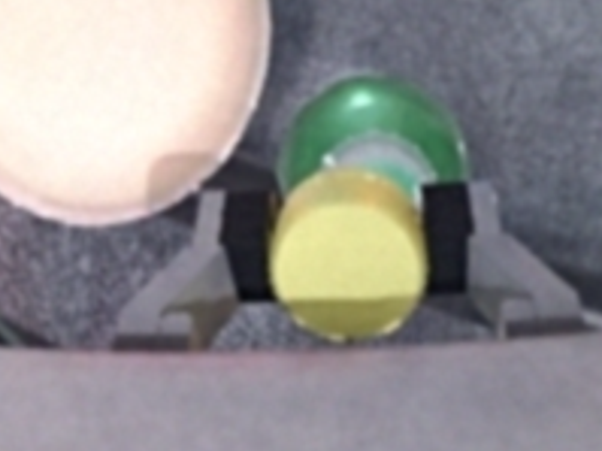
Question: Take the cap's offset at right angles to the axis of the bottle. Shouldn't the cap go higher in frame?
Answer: Yes

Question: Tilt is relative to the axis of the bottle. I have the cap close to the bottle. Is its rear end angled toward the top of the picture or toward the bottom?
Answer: Bottom

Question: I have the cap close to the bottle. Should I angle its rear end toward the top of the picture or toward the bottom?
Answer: Top

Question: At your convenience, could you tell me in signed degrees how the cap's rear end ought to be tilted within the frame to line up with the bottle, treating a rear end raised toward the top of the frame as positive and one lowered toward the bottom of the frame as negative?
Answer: +9°

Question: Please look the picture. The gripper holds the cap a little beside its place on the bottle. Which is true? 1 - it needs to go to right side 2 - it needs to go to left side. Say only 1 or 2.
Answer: 1
